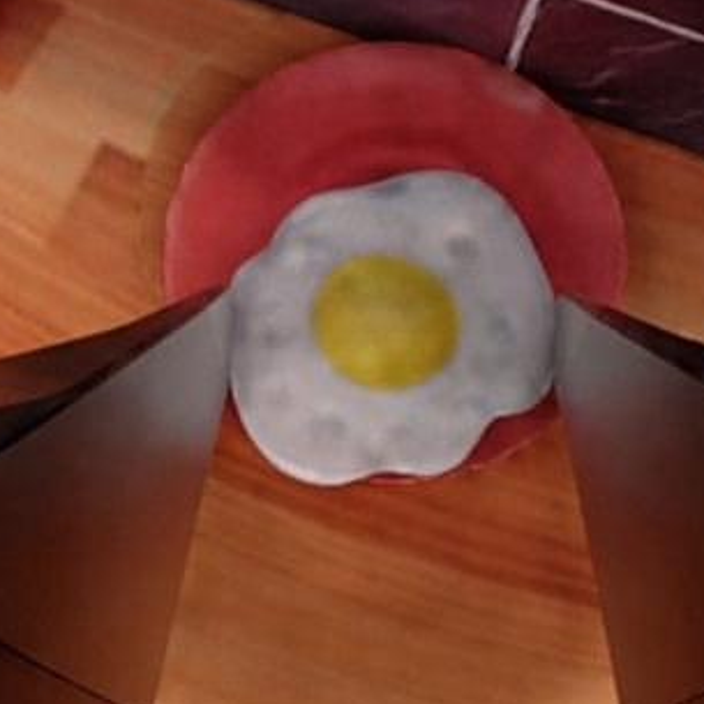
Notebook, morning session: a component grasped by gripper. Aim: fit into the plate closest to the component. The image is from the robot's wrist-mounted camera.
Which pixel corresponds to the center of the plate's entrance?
[402, 250]

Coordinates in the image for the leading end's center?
[388, 326]

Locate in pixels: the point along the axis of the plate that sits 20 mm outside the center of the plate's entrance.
[406, 226]

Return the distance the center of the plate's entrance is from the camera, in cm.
15.8 cm

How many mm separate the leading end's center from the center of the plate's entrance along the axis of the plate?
Hard to tell when looking along the axis: roughly 9 to 26 mm. A look from the side would settle it.

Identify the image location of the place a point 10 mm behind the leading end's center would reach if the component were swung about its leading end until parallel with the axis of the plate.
[389, 318]

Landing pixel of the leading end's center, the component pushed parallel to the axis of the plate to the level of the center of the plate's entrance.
[385, 338]

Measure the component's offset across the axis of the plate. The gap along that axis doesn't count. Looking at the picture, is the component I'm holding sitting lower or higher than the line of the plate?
lower

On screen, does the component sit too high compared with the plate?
No
